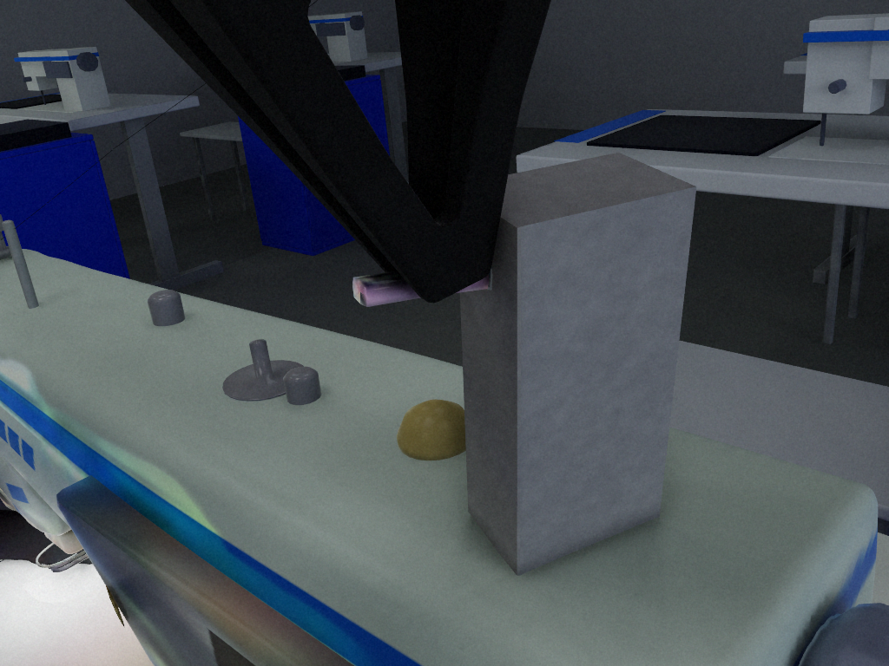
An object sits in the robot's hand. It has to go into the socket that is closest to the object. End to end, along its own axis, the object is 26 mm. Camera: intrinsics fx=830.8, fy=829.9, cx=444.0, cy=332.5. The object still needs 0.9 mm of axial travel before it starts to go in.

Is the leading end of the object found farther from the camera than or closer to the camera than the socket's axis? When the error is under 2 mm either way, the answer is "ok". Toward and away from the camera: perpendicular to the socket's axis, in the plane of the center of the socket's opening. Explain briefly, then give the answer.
Leading end at [481, 274], socket at [478, 267]
Gap along the axis ≈ 0.9 mm
Pushed straight in, it lands at [485, 273]
Its miss has a component of 5.7 px closer to the camera
Scale that way ≈ 2.01 px/mm
Offset = 5.7 / 2.01 = 2.8 mm
=> closer
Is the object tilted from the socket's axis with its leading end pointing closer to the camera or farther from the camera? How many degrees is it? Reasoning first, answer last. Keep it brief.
If it were straight, the object would be seen about 66° from end-on
It's seen about 63° from end-on
Its rear end leans 66 - 63 = 3° closer to the camera, so its leading end points farther from the camera
=> farther, 3°
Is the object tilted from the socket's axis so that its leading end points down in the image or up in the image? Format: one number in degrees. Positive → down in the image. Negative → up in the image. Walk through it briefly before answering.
Leading end at [481, 274]
20 mm back along its center line: [389, 287]
If it were straight, that would be at [389, 297]
The difference has a component of 9.1 px up in the image
At about 5.23 px/mm, that's 9.1 / 5.23 = 1.7 mm
Its rear end leans asin(1.7 / 20) = 5° that way, so its leading end points down in the image
=> +5
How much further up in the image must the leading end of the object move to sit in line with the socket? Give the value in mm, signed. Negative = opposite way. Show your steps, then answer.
Leading end at [481, 274], socket at [478, 267]
Gap along the axis ≈ 0.9 mm
Pushed straight in, it lands at [485, 273]
Its miss has a component of 7.9 px down in the image
Scale that way ≈ 4.94 px/mm
Offset = 7.9 / 4.94 = 1.6 mm
=> +1.6
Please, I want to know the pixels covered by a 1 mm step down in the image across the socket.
4.9
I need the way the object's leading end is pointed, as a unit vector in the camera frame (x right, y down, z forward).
[0.90, -0.16, 0.40]
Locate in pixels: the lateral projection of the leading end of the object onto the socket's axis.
[474, 268]
